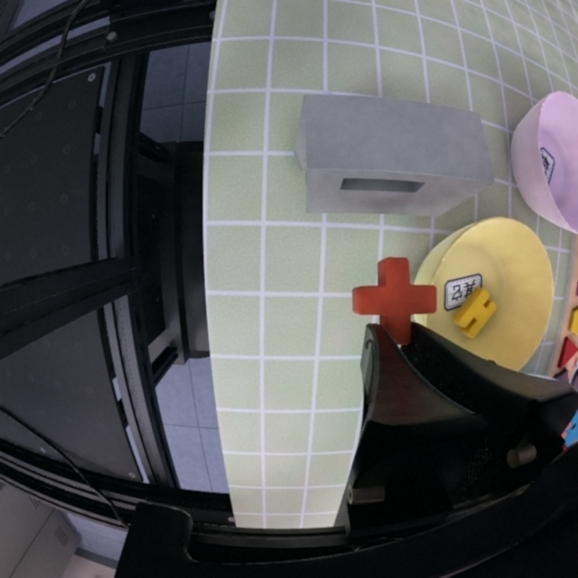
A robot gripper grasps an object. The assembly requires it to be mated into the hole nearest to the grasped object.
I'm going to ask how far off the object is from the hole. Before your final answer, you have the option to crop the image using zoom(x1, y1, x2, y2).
zoom(270, 130, 530, 390)
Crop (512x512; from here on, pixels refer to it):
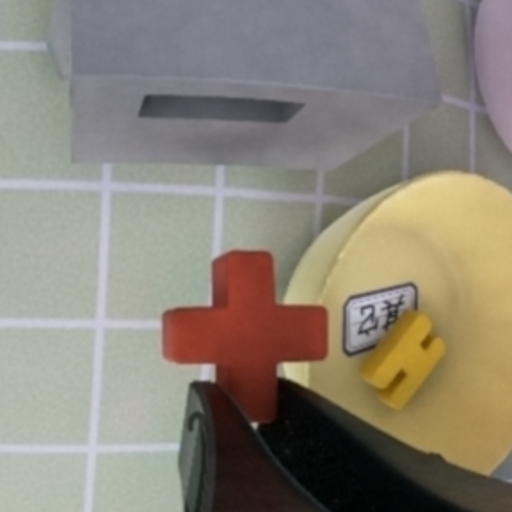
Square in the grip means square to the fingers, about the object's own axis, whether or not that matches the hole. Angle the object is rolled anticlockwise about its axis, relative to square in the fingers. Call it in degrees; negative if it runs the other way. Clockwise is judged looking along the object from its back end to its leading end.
2
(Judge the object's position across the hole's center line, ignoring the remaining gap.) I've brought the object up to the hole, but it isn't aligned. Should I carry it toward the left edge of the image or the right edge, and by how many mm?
The left edge, 2.1 mm
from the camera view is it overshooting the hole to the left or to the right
to the right
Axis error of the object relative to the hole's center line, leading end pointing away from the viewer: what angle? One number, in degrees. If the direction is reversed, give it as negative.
1
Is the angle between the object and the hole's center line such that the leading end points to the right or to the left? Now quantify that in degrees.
Left, 1°
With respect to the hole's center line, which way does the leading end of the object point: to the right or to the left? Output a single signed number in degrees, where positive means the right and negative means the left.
-1
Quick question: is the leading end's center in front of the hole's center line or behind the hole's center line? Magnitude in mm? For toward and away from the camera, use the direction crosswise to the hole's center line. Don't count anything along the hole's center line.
Behind, 9.5 mm
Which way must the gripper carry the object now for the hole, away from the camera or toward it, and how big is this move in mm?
Toward the camera, 9.5 mm.
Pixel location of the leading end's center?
(240, 253)
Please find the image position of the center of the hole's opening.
(221, 109)
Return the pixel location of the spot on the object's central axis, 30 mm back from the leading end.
(244, 403)
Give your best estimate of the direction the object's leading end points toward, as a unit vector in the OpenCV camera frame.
[-0.02, -1.00, 0.04]
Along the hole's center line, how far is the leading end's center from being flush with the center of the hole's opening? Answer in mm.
27.1 mm
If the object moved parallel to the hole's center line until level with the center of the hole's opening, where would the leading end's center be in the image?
(232, 124)
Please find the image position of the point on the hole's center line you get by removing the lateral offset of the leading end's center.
(229, 247)
